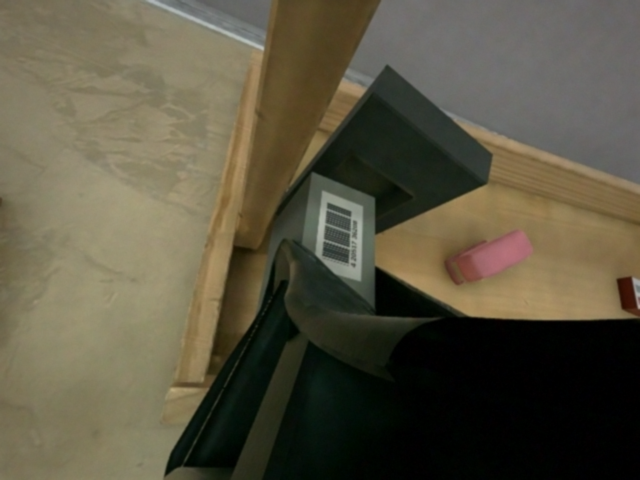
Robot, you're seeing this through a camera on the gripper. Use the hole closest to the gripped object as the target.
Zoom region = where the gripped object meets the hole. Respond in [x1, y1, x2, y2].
[200, 30, 430, 260]
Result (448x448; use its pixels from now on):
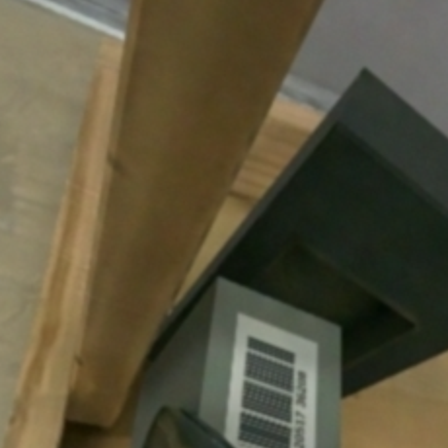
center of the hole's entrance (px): (300, 326)
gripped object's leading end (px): (233, 352)
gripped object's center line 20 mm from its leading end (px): (226, 416)
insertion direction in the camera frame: [0.38, -0.83, 0.42]
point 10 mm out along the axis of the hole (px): (288, 354)
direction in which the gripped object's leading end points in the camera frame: [0.09, -0.86, 0.50]
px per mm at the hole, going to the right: 3.5
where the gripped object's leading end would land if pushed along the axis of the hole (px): (255, 307)
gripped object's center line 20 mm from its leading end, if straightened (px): (204, 413)
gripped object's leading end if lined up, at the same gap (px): (280, 372)
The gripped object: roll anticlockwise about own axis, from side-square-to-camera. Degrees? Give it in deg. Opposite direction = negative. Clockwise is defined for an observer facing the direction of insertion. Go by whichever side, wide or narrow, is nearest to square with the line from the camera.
-24
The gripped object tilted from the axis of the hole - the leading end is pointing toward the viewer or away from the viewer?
away
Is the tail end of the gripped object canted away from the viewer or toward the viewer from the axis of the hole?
toward
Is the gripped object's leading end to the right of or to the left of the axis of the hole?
left
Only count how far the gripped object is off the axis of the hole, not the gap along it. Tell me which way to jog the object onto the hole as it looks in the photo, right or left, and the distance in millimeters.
Right, 13.8 millimeters
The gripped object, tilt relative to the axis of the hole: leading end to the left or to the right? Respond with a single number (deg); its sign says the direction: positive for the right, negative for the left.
-16
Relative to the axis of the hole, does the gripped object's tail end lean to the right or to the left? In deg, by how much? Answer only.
right, 16 deg
